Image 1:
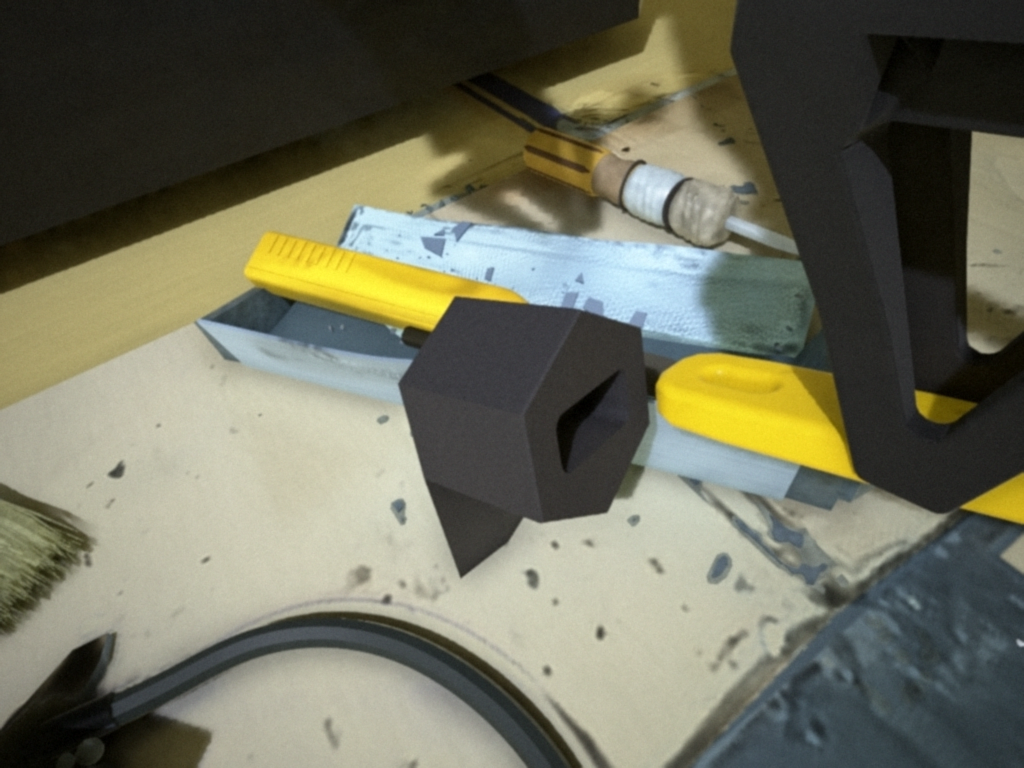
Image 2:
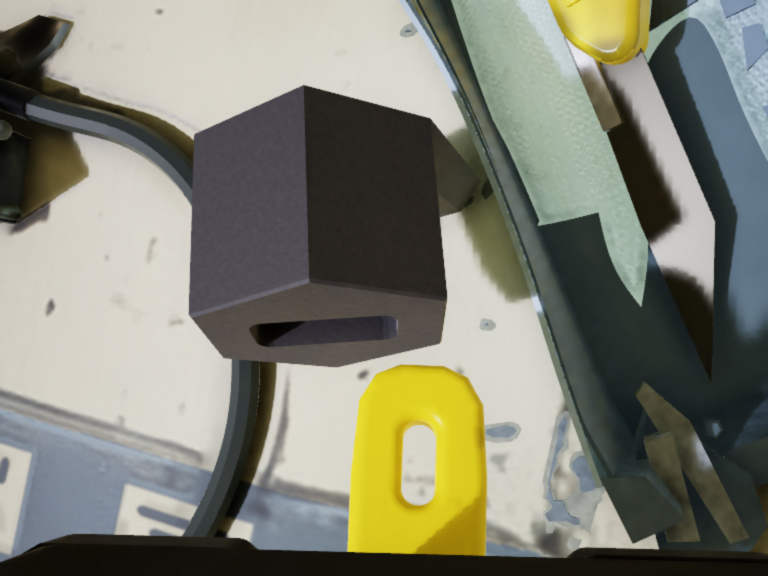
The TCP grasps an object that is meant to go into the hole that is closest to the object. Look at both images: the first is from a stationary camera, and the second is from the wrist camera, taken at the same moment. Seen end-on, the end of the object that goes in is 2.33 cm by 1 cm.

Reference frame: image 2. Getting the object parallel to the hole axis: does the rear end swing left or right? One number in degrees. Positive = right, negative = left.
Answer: 6
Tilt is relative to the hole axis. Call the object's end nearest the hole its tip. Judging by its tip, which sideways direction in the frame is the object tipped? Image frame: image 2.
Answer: Right
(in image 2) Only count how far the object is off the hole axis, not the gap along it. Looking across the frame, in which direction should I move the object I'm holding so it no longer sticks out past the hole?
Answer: To the left.
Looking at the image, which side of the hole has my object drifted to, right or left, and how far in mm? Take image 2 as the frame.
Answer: Right, 18.1 mm
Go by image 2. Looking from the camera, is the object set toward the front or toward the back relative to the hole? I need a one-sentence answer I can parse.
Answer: It is set toward the front.
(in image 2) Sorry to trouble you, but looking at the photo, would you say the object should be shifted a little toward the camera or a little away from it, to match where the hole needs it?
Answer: away
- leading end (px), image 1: (670, 381)
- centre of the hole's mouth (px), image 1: (595, 419)
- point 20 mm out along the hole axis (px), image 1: (675, 438)
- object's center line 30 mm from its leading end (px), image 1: (796, 412)
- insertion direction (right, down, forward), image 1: [-0.75, -0.16, 0.64]
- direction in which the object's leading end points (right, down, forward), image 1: [-0.68, -0.21, 0.71]
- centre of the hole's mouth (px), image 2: (325, 332)
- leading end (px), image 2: (422, 369)
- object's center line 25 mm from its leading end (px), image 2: (417, 506)
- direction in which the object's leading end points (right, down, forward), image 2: [0.05, -0.93, 0.36]
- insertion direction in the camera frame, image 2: [-0.06, -0.93, 0.36]
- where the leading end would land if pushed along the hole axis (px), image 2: (418, 321)
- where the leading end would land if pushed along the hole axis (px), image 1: (635, 375)
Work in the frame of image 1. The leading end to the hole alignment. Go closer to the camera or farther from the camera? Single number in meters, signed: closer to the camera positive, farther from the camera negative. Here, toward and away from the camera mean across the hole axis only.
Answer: 0.0139
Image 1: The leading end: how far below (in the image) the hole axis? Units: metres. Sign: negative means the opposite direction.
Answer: -0.0121
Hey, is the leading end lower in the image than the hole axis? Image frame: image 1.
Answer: no
